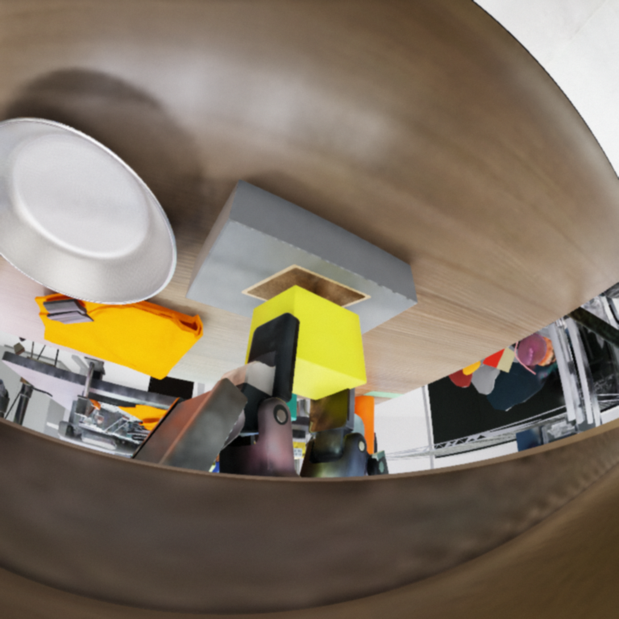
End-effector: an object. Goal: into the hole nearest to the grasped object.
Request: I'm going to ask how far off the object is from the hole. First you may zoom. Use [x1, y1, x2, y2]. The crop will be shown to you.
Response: [180, 210, 410, 440]
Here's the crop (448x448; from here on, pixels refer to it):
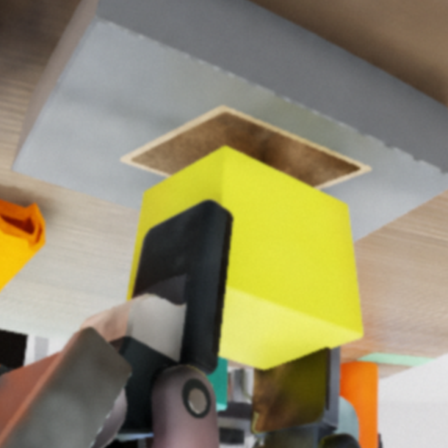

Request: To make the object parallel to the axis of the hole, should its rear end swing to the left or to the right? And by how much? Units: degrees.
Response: 0°

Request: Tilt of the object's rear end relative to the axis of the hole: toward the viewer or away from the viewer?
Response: toward

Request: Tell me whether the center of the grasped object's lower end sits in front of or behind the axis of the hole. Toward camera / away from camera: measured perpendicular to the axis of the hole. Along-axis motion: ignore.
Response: behind

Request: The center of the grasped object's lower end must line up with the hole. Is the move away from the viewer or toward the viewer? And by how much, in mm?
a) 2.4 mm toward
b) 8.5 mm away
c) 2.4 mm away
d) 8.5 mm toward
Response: a

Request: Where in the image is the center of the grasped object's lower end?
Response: [246, 198]

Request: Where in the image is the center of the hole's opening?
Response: [246, 164]

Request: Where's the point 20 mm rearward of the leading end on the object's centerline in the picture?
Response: [245, 259]

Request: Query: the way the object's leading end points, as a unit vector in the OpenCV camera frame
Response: [0.01, -0.73, 0.68]

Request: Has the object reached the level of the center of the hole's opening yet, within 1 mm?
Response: no

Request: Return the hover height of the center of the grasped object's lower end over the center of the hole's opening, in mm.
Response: 9.0

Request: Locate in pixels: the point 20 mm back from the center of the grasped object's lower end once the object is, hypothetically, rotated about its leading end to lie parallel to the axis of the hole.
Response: [245, 268]

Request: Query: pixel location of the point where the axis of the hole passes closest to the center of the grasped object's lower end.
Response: [245, 193]

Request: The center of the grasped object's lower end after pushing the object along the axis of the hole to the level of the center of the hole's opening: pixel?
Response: [247, 169]
